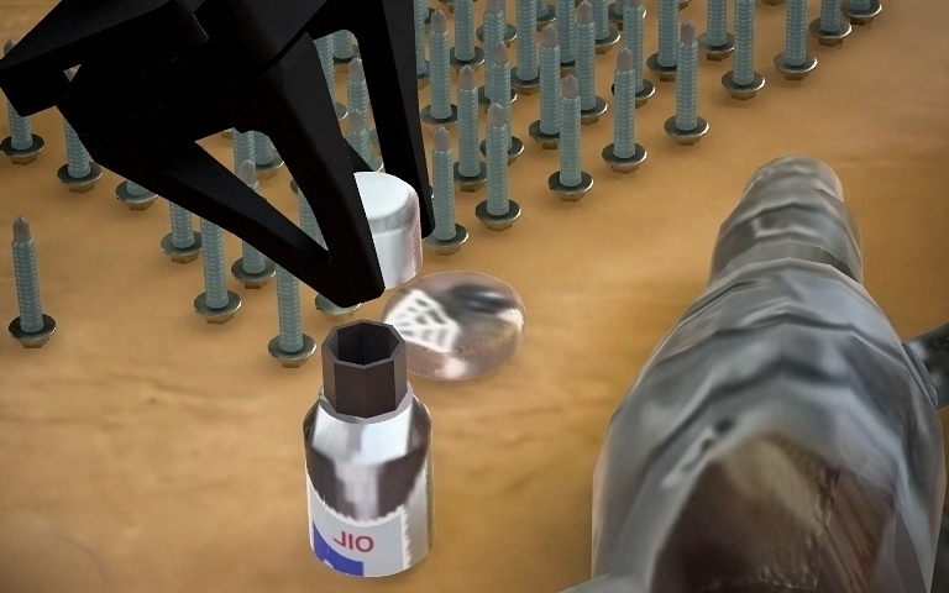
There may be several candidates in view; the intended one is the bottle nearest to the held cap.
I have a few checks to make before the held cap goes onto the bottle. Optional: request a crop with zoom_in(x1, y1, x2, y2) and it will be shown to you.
zoom_in(200, 80, 500, 380)
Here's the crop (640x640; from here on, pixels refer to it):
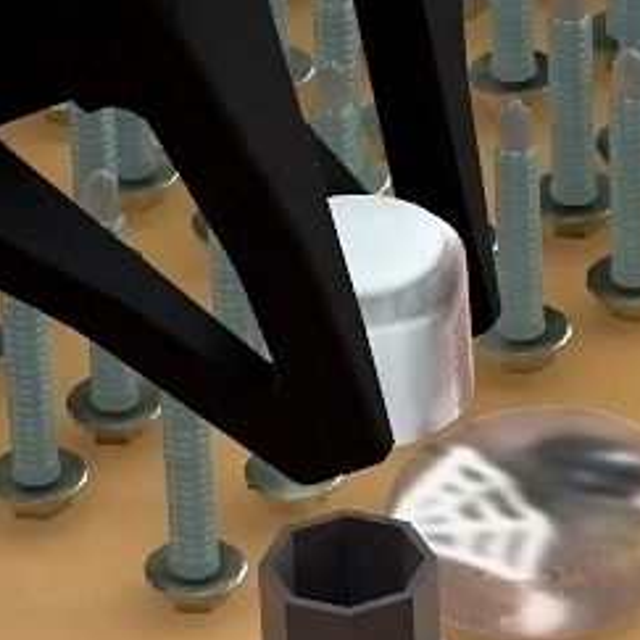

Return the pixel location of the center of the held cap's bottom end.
(362, 387)

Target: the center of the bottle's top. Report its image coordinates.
(347, 561)

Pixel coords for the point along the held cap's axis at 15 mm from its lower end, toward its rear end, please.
(357, 284)

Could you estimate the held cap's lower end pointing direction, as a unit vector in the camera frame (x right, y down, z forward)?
[0.02, 0.81, 0.59]

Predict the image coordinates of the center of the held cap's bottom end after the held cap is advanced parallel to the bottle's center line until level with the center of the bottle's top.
(370, 562)

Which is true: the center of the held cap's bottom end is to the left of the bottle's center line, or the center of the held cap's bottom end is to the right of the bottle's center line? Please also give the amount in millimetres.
Right, 2.8 mm

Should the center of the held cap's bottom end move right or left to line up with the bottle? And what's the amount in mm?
Left, 2.8 mm
